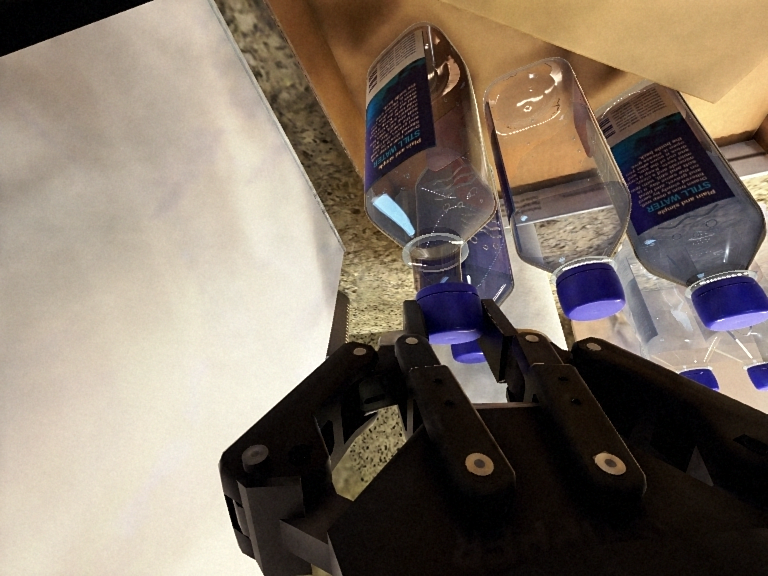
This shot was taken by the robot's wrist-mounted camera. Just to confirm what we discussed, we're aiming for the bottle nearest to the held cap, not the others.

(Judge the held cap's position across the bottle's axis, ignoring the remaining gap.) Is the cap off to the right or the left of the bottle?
It's off to the right.
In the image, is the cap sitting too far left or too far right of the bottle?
Right
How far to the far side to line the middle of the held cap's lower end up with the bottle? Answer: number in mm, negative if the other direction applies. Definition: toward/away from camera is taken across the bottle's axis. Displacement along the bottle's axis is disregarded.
0.3
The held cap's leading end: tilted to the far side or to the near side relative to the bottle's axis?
Near side
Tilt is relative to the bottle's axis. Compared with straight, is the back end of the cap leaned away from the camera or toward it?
Away from the camera
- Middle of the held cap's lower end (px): (446, 293)
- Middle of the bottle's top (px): (438, 286)
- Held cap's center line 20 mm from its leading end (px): (450, 334)
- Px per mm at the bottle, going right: 2.1
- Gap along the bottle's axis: 4.2 mm
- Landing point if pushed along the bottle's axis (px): (445, 285)
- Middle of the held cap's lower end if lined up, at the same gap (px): (438, 293)
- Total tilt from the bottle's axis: 8°
